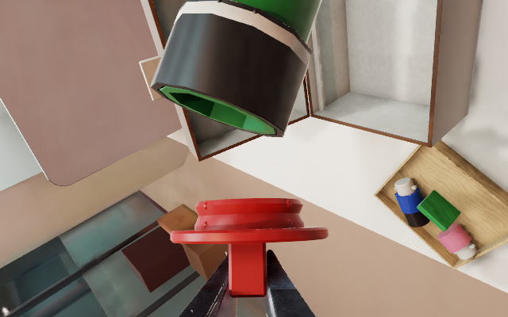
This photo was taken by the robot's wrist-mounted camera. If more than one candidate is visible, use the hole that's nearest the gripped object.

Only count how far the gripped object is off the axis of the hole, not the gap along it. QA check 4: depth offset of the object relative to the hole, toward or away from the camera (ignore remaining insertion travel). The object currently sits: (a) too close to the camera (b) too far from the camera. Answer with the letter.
a

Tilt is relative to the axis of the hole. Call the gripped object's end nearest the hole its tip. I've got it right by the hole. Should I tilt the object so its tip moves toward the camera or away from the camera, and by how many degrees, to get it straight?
Tip toward the camera, 9°

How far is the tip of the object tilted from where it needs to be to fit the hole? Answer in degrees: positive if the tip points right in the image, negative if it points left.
-20°

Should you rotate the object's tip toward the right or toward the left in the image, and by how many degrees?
Toward the right, 20°

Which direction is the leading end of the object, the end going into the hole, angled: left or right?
left

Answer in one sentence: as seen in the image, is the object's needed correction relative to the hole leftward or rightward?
Its needed correction is leftward.

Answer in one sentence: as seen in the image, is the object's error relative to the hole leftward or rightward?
Its error is rightward.
